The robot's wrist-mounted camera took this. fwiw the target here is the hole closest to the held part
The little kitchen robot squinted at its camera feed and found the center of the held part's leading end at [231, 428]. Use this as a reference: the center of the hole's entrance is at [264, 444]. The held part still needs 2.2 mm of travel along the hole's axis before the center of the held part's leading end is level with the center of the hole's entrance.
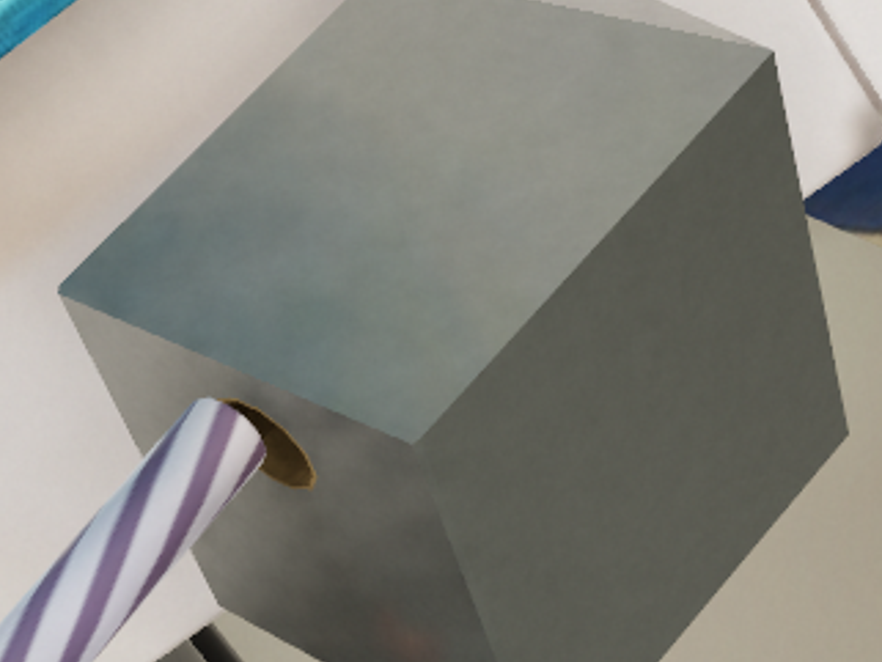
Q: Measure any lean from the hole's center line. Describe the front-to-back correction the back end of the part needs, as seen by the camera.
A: Leaning away from the camera
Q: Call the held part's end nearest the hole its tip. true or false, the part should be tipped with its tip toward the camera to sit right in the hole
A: true
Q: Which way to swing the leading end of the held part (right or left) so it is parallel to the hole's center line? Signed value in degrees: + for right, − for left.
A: 2
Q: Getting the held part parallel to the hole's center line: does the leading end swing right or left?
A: right
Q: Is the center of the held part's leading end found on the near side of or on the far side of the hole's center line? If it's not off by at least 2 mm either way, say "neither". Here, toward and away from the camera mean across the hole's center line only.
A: near side
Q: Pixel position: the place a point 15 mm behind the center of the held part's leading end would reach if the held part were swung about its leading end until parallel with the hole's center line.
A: [112, 553]
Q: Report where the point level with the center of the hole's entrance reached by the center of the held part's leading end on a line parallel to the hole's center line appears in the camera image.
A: [248, 409]
